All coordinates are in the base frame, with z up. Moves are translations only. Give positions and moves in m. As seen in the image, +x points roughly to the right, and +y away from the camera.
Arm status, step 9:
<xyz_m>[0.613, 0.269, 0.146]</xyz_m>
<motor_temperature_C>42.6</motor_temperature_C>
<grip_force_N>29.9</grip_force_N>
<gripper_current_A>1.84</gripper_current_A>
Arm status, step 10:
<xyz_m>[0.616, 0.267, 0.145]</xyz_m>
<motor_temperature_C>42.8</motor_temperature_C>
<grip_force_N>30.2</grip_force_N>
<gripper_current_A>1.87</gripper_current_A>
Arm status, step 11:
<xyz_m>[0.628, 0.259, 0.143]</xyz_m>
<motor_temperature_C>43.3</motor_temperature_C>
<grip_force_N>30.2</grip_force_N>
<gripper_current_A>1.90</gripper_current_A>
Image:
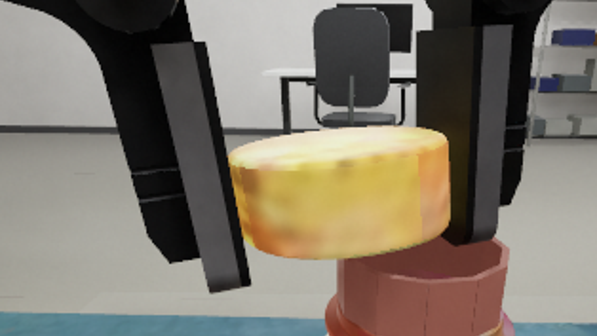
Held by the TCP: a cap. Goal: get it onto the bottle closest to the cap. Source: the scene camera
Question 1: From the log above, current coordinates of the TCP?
[0.628, 0.259, 0.143]
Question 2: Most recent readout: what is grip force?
30.2 N
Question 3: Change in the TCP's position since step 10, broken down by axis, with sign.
[0.012, -0.008, -0.002]
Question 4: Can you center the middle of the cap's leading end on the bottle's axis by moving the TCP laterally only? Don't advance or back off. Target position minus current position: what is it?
[0.014, 0.002, 0.000]
